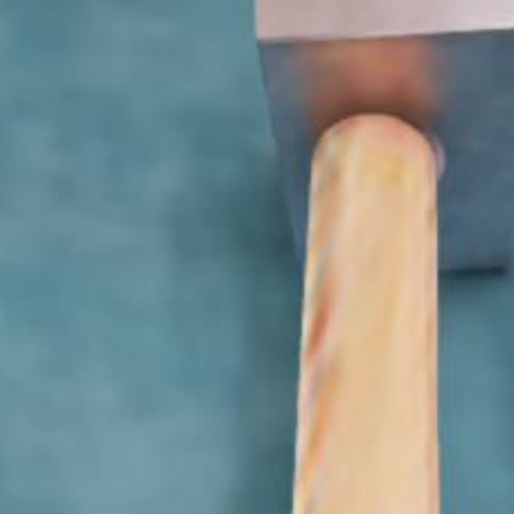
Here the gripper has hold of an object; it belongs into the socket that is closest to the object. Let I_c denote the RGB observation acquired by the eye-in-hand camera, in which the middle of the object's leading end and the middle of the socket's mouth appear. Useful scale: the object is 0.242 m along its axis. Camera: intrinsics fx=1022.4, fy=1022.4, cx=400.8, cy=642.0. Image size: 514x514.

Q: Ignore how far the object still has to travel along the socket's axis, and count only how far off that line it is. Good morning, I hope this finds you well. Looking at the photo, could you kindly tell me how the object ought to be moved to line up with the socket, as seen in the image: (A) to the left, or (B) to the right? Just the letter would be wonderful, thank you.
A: B
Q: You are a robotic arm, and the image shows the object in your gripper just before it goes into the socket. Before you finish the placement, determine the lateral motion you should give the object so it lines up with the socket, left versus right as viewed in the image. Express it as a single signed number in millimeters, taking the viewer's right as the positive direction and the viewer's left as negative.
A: +1.6 mm
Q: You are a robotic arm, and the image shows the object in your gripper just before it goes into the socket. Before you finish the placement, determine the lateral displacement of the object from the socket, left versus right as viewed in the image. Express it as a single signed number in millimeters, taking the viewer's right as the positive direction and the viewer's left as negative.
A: -1.6 mm
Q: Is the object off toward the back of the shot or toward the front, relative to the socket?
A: Toward the front
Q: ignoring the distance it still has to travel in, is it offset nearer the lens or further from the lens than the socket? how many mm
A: nearer the lens, 5.8 mm
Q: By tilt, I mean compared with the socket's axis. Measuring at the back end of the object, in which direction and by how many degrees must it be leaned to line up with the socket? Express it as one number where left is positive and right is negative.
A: -3.6°
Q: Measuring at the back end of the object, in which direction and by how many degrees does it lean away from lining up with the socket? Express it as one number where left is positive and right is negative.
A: +3.6°
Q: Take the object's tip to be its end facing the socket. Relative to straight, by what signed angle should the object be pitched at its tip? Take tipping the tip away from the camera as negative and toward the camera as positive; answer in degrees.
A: +9.1°
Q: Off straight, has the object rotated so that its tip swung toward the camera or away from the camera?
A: Away from the camera
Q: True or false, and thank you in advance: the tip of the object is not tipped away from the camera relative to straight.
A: False
